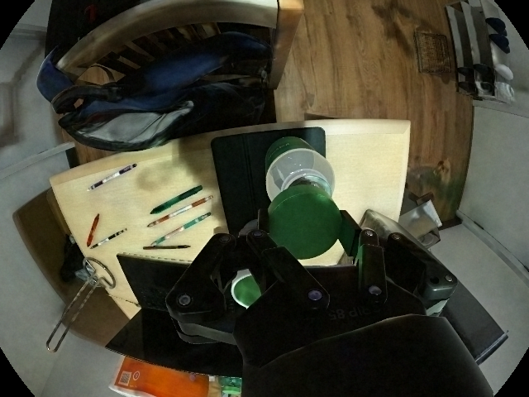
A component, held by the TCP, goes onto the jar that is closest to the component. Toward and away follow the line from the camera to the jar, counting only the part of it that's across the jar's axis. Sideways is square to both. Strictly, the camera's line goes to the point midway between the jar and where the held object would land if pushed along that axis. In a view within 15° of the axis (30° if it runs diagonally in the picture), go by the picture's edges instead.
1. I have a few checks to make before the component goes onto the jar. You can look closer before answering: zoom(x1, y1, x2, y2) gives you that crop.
zoom(210, 160, 350, 300)
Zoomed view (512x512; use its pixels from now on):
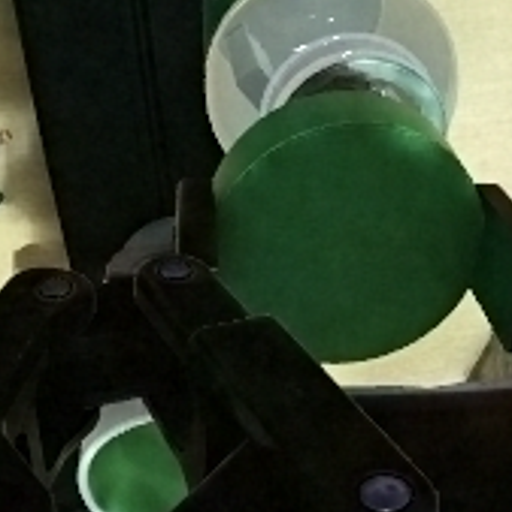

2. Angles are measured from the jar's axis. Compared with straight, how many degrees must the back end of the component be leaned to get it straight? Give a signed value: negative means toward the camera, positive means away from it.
+4°
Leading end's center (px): (338,215)
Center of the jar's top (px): (361,144)
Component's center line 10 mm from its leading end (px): (345,236)
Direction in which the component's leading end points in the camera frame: [0.01, -0.37, 0.93]
